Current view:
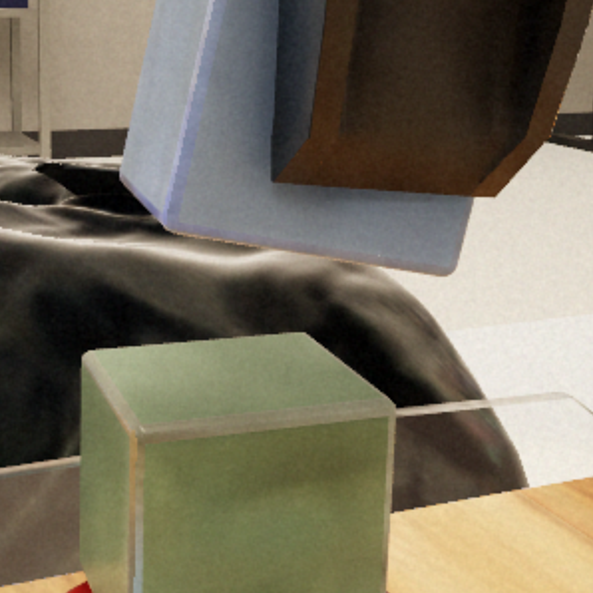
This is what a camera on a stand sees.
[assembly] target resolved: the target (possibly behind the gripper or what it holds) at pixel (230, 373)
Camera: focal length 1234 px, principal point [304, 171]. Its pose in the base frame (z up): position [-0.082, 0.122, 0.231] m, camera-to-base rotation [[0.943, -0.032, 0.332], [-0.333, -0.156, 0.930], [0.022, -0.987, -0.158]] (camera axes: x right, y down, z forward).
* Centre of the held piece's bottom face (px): [274, 229]
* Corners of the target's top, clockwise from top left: [80, 347], [309, 329], [399, 403], [128, 430]
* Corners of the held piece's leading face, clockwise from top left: [115, 183], [358, 226], [458, 282], [161, 233]
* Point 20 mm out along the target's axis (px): [232, 203]
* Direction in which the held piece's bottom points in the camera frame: [-0.21, 0.97, 0.08]
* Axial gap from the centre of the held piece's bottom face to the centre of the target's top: 20 mm
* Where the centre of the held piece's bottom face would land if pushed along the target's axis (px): [271, 412]
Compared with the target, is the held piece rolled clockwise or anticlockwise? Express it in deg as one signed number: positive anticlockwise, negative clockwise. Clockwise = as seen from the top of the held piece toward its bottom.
-3.1
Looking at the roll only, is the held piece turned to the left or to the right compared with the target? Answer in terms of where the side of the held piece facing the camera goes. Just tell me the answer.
Left
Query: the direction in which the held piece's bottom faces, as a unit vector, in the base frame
[-0.20, 0.00, -0.98]
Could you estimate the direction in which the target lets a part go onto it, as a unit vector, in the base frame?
[0.00, 0.00, -1.00]
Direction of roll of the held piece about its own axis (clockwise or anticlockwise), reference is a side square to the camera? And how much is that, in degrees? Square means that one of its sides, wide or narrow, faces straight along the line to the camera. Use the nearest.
Anticlockwise, 17.1 degrees
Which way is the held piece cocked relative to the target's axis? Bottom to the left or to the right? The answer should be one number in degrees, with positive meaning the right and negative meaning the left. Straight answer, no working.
-11.0
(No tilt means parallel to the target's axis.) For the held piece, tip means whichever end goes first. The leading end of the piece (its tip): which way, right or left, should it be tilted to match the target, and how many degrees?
Right, 11.0°
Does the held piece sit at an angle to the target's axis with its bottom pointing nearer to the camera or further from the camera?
Nearer
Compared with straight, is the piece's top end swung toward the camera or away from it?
The top end is swung away from the camera.
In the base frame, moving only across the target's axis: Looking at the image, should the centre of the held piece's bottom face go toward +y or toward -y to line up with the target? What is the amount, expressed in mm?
+y, 13 mm
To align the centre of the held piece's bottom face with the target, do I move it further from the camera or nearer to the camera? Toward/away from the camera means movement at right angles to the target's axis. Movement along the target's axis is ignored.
Further
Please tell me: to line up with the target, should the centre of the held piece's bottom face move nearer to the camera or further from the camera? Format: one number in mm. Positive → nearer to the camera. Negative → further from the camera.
-13
